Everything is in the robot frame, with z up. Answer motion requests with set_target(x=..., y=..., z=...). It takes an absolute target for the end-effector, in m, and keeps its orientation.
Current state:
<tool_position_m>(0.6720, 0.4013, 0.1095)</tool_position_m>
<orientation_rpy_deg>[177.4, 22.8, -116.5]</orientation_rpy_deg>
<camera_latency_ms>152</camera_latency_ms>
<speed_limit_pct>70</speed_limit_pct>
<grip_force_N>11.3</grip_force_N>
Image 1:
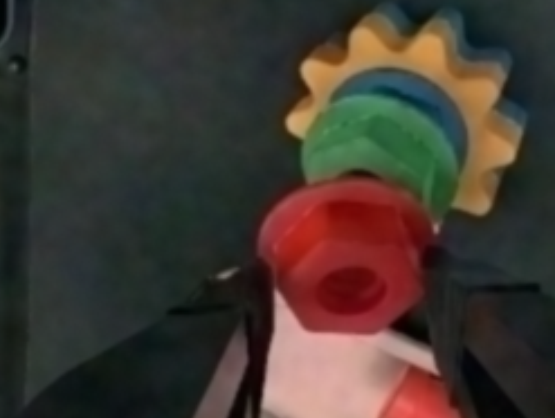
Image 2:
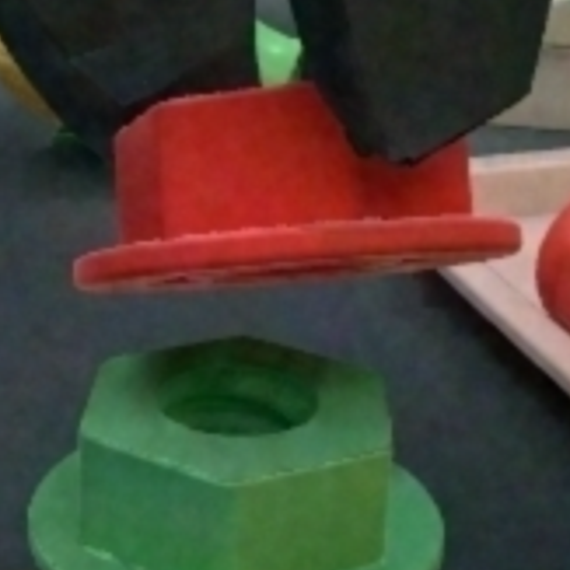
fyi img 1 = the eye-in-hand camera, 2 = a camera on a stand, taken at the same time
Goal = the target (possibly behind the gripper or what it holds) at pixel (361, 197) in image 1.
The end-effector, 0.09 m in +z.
set_target(x=0.6720, y=0.4013, z=0.1995)
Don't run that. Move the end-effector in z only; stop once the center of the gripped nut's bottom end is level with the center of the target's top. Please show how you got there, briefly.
Now at (0.6720, 0.4013, 0.1095)
Move by (0.0000, 0.0000, -0.0097)
x: 0.6720 + 0.0000 = 0.6720
y: 0.4013 + 0.0000 = 0.4013
z: 0.1095 - 0.0097 = 0.0998
Answer: set_target(x=0.6720, y=0.4013, z=0.0998)
